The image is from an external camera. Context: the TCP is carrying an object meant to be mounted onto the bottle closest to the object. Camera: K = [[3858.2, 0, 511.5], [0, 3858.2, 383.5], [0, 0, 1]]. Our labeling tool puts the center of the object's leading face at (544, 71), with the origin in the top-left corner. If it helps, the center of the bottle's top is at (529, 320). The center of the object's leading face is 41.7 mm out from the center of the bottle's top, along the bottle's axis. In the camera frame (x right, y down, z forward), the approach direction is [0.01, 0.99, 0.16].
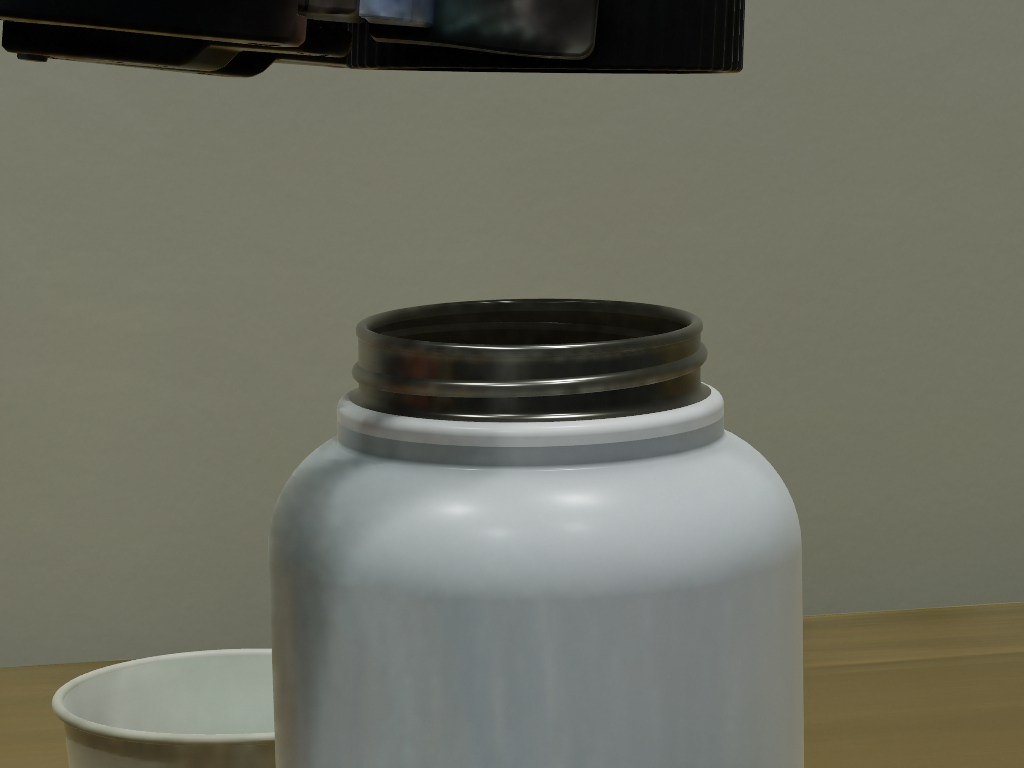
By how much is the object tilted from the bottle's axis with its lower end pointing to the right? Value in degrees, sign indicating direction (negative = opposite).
-1.3
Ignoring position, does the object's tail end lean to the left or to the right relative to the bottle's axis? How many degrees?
1.3 degrees right
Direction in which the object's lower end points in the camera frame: [-0.01, 1.00, 0.07]
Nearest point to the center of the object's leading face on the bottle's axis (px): (526, 76)
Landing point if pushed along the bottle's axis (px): (547, 311)
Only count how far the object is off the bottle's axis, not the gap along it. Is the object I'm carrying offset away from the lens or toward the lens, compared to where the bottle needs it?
It's offset away from the lens.
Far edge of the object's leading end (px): (543, 73)
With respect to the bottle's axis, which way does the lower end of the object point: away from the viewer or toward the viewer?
Toward
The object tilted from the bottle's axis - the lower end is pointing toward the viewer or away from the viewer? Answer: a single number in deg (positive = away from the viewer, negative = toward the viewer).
-4.9
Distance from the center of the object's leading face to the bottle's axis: 12.0 mm
